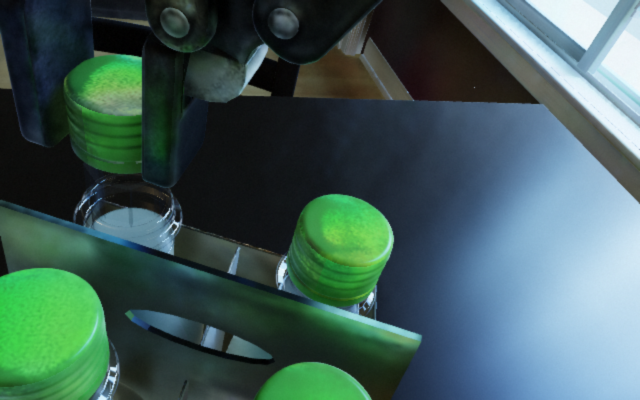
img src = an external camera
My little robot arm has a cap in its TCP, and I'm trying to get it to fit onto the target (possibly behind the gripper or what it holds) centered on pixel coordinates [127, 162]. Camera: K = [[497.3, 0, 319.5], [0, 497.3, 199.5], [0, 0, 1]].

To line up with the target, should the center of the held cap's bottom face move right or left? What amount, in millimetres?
0 mm

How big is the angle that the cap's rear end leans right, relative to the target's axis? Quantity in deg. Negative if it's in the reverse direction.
-1

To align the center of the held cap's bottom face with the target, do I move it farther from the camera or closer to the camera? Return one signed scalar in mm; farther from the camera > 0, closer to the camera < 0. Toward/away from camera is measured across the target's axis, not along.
-2

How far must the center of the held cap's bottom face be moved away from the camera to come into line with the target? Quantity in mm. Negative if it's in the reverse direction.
-2

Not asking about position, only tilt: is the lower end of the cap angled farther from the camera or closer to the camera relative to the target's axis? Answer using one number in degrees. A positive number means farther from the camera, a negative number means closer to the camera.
0
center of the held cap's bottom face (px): [127, 140]
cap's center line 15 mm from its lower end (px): [124, 90]
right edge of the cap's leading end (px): [179, 139]
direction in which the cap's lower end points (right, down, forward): [-0.21, 0.70, 0.68]
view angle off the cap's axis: 51°
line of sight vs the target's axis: 49°
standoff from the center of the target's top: 6 mm
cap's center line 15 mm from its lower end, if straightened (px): [124, 90]
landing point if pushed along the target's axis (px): [128, 157]
